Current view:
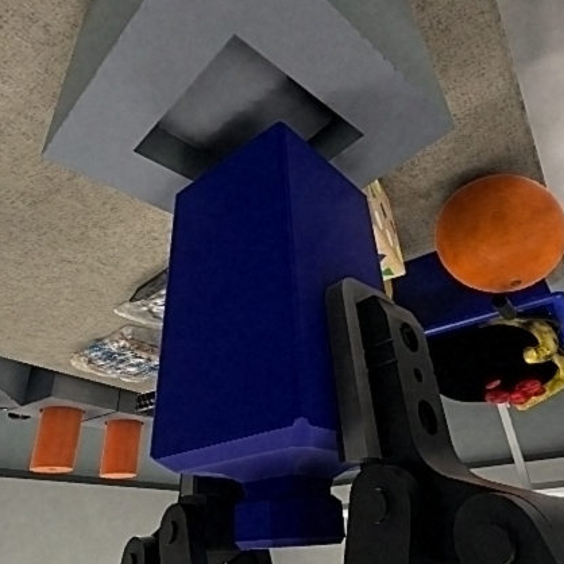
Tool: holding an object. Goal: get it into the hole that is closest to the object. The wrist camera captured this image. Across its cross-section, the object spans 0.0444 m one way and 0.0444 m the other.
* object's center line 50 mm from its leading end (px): (280, 341)
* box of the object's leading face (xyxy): [173, 116, 368, 248]

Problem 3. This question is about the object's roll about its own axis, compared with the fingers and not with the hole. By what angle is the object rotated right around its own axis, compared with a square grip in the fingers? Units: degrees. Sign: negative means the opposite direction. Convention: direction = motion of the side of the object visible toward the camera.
+6
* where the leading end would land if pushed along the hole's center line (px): (272, 178)

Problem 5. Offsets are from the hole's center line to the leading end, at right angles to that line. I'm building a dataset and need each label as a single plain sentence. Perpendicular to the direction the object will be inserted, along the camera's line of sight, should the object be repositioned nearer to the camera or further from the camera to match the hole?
It should be repositioned nearer to the camera.

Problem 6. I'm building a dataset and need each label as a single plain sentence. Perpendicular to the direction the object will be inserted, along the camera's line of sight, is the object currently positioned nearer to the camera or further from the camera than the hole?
It is positioned further from the camera.
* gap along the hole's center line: 6.8 mm
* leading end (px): (273, 194)
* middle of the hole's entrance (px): (248, 142)
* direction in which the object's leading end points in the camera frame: [-0.05, -0.84, 0.55]
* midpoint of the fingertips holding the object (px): (285, 346)
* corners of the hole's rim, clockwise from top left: (234, 32), (365, 134), (258, 214), (131, 150)

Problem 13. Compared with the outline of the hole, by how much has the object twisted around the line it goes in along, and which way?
Clockwise, 6°.

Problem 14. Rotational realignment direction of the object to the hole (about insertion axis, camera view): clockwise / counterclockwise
counterclockwise
